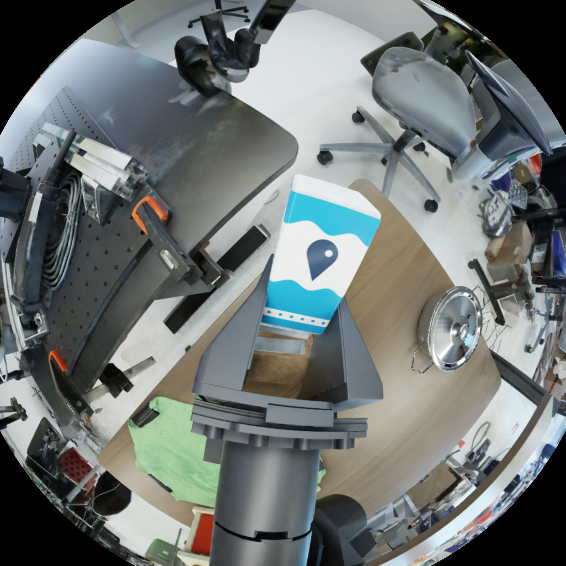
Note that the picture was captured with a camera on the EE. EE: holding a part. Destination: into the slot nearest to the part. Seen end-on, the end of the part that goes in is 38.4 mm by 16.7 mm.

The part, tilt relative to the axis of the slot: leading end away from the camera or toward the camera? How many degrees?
17° away
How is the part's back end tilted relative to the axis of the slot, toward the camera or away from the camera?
toward
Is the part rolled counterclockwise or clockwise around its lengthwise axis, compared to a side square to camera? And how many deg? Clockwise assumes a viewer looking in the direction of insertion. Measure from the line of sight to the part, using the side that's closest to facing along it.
13° counterclockwise
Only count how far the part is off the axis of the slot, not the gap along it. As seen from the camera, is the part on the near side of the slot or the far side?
near
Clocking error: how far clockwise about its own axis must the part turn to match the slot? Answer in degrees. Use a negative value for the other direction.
0
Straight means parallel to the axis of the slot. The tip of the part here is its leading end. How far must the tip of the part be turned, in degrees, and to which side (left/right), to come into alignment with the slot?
8 degrees, right
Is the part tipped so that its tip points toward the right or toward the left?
Its tip points toward the left.
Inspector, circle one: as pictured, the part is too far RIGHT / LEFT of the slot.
Right
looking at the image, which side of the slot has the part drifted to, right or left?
right
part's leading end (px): (282, 334)
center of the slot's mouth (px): (278, 345)
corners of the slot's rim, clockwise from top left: (254, 336), (301, 340), (303, 353), (252, 349)
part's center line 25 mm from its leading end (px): (291, 311)
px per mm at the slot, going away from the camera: 0.7
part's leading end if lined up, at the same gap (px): (279, 330)
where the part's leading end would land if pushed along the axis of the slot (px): (280, 349)
